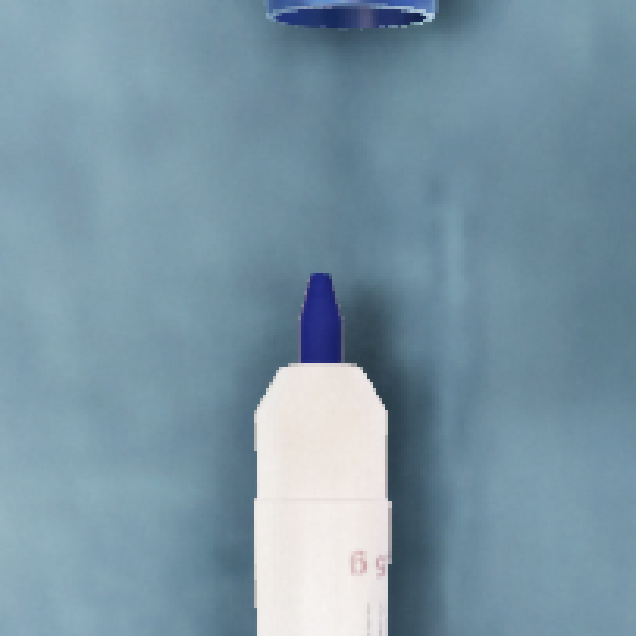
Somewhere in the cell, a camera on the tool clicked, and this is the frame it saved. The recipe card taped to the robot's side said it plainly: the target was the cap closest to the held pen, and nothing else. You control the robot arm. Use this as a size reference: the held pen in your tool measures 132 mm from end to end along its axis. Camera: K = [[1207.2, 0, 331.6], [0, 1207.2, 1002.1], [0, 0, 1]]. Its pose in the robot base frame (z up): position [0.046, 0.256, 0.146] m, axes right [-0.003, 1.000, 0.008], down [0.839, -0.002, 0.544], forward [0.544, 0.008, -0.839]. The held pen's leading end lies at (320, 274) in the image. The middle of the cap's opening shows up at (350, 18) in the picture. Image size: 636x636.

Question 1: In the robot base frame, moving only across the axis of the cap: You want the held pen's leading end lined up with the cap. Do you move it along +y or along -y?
+y
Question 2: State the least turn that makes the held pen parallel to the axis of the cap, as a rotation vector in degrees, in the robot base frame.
[0, 10, 0]
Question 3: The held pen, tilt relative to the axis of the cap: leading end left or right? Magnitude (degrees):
0°
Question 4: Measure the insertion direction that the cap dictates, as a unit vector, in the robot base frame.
[-1.00, 0.00, 0.00]
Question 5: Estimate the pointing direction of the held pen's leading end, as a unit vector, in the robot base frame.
[-0.98, 0.00, -0.17]
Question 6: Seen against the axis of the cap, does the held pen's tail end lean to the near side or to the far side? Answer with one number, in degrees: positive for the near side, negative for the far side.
10
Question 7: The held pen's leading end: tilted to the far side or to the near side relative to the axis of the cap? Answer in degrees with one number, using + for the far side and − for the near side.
10
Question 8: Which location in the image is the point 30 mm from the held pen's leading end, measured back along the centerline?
(322, 600)
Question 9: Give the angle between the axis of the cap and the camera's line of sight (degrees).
84°
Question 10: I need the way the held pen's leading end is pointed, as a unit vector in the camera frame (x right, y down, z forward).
[0.00, -0.92, -0.39]
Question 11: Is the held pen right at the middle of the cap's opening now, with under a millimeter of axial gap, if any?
no
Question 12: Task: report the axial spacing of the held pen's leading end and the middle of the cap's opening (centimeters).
1.95 cm
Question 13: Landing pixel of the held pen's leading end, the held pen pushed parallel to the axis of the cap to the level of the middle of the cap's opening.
(319, 14)
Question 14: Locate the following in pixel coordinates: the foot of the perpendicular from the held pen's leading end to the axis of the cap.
(348, 273)
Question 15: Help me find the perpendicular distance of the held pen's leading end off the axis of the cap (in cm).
0.34 cm
